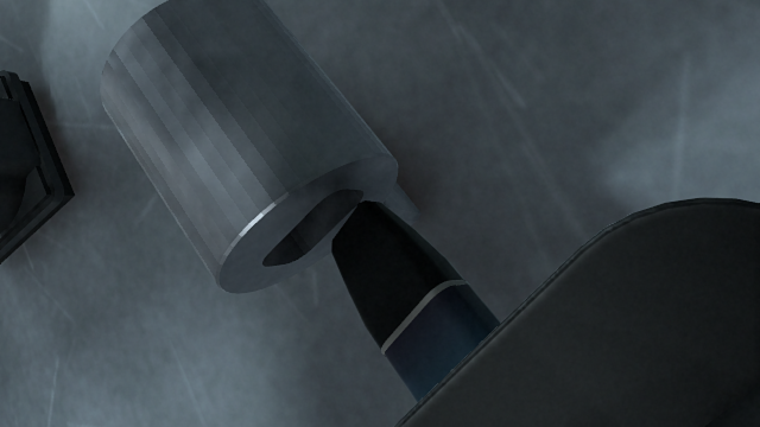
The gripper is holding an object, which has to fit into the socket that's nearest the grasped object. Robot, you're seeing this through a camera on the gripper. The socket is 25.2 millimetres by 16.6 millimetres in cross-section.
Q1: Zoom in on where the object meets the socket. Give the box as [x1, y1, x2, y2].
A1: [190, 50, 510, 370]
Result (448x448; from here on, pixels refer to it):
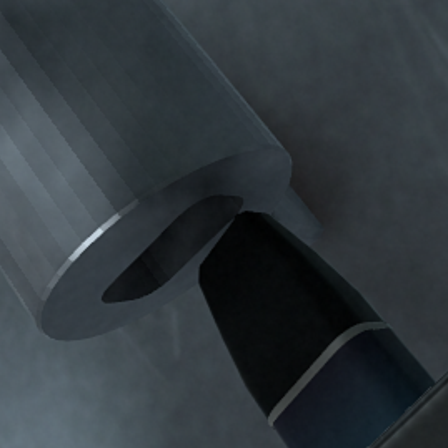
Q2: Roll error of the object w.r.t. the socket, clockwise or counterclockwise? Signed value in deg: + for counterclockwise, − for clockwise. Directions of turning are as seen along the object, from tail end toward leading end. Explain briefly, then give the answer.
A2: Across its leading end, its midline runs from (201,276) to (254,205)
Matched to the socket, that would run from (197,275) to (258,206)
So it's rolled about 7° counterclockwise
So: 7
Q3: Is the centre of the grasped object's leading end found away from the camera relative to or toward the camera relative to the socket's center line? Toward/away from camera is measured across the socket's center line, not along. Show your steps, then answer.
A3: Leading end at (227,241), socket at (173,250)
Gap along the axis ≈ 2.7 mm
Pushed straight in, it lands at (217,228)
Its miss has a component of 7.9 px away from the camera
Scale that way ≈ 2.07 px/mm
Offset = 7.9 / 2.07 = 3.8 mm
So: Away
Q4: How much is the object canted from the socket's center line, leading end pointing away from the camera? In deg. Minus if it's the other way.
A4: 13
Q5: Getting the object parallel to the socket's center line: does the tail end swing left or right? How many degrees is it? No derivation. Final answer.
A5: 0 degrees
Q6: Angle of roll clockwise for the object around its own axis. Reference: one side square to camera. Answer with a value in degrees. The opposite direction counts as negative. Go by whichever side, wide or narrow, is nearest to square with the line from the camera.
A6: -30
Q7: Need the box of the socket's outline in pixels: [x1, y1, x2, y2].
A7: [102, 195, 243, 302]
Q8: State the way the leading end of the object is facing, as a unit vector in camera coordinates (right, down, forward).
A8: [-0.55, -0.68, 0.49]
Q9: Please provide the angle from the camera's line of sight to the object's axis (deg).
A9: 60
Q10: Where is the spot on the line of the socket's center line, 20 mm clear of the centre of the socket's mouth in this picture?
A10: (250,355)
